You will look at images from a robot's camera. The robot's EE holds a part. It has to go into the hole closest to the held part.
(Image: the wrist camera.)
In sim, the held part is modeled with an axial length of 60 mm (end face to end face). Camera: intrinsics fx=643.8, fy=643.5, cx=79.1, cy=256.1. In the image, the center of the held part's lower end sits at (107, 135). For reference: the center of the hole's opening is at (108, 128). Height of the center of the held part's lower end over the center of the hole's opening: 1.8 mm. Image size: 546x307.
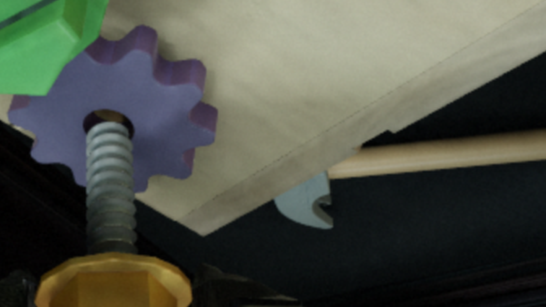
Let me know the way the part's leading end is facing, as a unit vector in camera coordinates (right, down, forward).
[0.01, -0.84, 0.55]
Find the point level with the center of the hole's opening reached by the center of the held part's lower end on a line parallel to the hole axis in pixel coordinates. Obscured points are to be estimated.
(109, 129)
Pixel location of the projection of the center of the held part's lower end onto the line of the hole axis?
(107, 133)
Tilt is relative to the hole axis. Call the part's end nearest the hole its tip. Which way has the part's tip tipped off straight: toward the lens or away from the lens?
Away from the lens, by 3.1°.
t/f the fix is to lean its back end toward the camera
false
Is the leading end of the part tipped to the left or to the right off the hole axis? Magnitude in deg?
10.4° left
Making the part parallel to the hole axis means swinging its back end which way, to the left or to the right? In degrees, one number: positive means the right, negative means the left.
-10.4
